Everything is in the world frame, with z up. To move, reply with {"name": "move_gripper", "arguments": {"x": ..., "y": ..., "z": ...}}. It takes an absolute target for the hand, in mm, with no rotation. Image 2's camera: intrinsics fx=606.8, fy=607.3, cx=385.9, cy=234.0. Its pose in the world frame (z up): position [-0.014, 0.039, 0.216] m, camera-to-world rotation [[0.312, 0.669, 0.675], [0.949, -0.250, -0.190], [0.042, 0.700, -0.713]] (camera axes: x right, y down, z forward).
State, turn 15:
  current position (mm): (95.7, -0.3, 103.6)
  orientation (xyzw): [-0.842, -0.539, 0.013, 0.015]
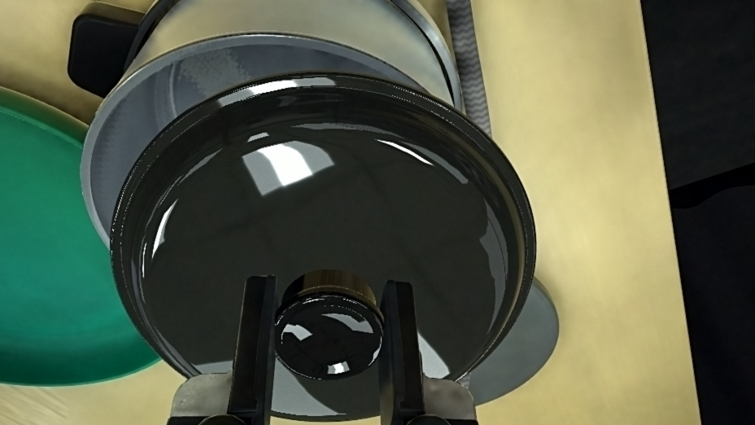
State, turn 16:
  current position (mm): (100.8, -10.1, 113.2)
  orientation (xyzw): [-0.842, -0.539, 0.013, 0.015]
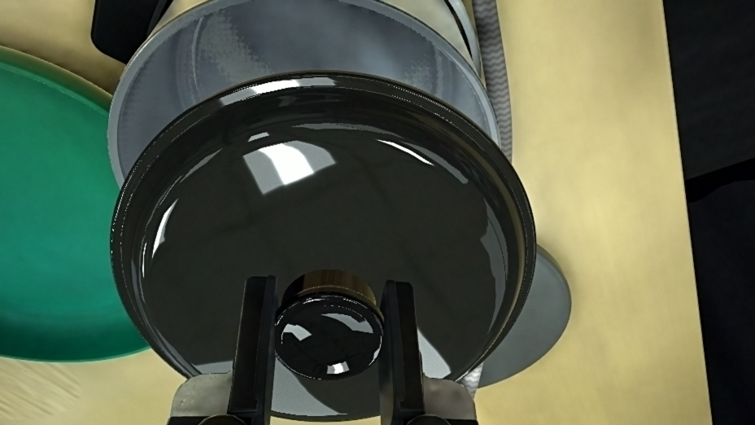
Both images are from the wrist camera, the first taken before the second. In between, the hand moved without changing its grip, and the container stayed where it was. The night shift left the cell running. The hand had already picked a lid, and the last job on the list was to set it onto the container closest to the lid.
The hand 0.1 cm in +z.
{"name": "move_gripper", "arguments": {"x": 100.8, "y": -10.1, "z": 114.2}}

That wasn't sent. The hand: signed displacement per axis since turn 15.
(5.1, -9.8, 9.6)
